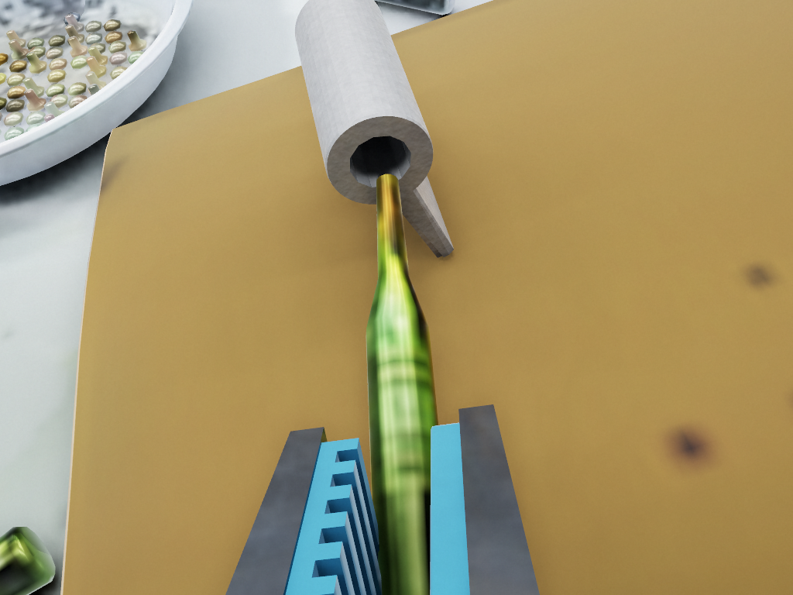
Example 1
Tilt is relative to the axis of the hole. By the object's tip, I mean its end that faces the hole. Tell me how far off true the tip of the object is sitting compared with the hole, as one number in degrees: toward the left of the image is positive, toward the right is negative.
-10°

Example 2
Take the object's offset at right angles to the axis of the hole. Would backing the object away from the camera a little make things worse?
Yes

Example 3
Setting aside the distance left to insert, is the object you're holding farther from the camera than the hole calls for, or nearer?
Farther

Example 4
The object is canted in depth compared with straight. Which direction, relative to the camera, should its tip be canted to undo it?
Away from the camera

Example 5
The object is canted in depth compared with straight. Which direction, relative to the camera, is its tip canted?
Toward the camera

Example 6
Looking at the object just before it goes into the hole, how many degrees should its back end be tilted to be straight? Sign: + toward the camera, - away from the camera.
+7°
